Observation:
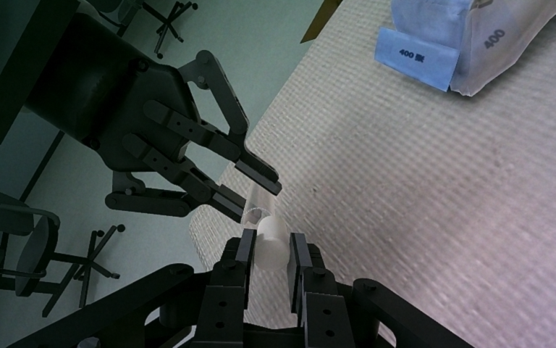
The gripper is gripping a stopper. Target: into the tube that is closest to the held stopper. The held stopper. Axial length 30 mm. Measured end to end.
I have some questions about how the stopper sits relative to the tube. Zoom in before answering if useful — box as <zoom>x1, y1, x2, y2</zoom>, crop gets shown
<zoom>210, 160, 310, 260</zoom>
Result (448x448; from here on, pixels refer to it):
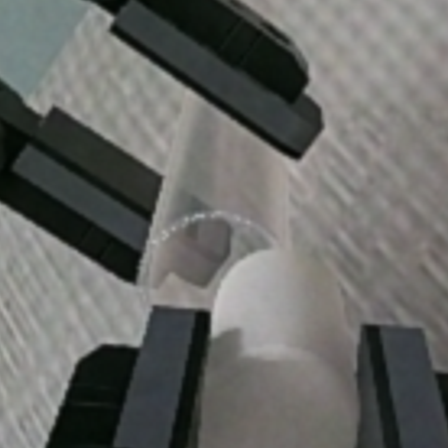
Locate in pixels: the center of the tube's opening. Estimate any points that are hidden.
(215, 286)
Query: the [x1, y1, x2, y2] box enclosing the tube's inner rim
[148, 221, 282, 349]
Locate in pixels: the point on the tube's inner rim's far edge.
(212, 350)
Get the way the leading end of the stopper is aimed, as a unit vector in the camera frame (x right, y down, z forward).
[0.00, -0.31, 0.95]
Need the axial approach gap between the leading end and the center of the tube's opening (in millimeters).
1.2 mm
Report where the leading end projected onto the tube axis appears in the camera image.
(215, 289)
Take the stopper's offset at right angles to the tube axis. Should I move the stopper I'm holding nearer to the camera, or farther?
I should move it nearer.
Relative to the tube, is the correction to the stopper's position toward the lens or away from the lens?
Toward the lens
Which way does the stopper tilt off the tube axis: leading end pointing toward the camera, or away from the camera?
toward
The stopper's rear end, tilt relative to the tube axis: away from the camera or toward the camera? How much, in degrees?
away, 7 degrees
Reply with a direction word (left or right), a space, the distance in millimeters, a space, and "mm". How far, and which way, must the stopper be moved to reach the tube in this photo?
left 8.4 mm
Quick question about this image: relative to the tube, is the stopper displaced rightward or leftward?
It's displaced rightward.
